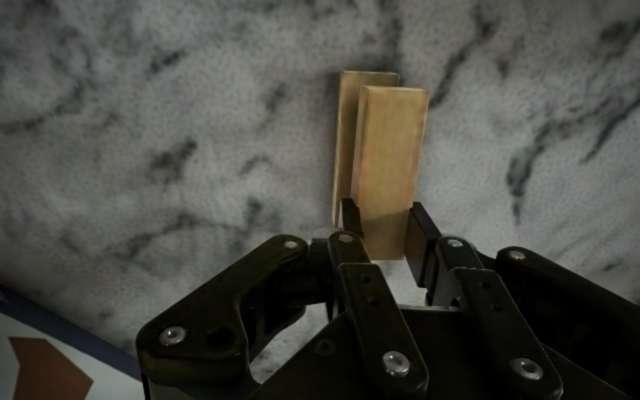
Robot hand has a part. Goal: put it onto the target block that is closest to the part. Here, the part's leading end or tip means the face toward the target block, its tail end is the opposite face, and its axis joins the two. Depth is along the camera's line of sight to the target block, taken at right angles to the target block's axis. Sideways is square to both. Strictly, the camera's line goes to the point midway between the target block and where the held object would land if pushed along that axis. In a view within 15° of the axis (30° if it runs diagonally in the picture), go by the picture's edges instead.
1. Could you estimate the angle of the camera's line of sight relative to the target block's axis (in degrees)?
18.3°
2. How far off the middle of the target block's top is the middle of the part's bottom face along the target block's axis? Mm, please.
8 mm
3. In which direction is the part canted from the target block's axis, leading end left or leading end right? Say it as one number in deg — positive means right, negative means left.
-3.4
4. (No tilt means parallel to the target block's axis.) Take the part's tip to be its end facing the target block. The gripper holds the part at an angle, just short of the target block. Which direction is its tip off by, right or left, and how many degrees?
Left, 3.4 degrees
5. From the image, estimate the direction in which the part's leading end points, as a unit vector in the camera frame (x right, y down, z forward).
[-0.10, -0.37, 0.92]
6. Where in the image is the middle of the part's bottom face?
(379, 172)
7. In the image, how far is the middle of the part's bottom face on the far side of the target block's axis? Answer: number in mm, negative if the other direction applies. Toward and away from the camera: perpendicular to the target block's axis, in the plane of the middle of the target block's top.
+7
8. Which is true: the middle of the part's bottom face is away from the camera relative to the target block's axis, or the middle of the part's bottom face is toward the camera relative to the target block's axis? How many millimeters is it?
Away, 7 mm
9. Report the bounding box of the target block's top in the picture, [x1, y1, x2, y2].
[333, 71, 400, 229]
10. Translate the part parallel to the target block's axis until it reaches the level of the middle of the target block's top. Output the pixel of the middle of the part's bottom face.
(375, 166)
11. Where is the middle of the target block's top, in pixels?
(364, 157)
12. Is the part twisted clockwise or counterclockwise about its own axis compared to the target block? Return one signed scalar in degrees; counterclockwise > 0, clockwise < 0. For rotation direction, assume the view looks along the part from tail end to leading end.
-1.0
